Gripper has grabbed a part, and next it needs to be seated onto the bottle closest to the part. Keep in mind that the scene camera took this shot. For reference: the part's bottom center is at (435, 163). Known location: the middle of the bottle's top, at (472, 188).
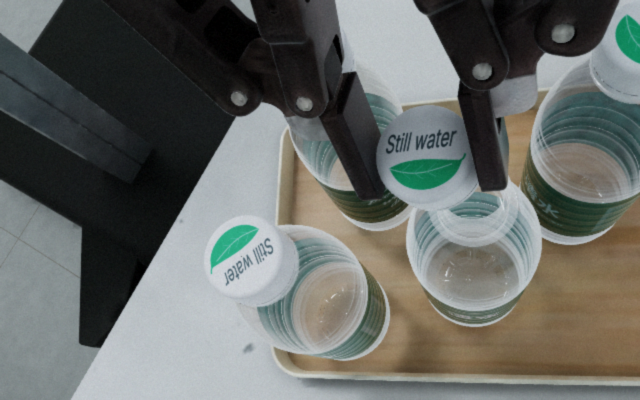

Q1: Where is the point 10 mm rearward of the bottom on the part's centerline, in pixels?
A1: (427, 157)

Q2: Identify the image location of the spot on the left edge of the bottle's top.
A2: (433, 191)

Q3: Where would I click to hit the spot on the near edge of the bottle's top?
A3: (475, 224)

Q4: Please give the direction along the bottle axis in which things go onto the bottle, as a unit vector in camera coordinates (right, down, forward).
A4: [0.26, 0.31, 0.91]

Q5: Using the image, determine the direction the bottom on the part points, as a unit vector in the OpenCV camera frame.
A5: [0.43, 0.13, 0.89]

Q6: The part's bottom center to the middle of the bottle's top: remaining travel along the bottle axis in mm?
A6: 8.2 mm

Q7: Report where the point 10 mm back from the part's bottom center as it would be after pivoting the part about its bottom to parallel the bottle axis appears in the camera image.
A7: (433, 151)

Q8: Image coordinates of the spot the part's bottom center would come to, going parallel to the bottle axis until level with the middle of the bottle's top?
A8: (436, 171)

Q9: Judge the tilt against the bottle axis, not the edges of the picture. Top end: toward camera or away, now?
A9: toward

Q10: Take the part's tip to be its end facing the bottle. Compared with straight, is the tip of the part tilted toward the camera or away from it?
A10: The tip is tilted 10° away from the camera.

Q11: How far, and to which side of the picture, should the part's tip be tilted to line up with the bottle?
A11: 11° to the left

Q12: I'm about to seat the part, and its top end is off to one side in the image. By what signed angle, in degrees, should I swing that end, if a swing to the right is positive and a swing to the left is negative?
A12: 11°

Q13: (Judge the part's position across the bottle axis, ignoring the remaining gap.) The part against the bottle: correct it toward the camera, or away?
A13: toward the camera

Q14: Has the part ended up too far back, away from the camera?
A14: Yes
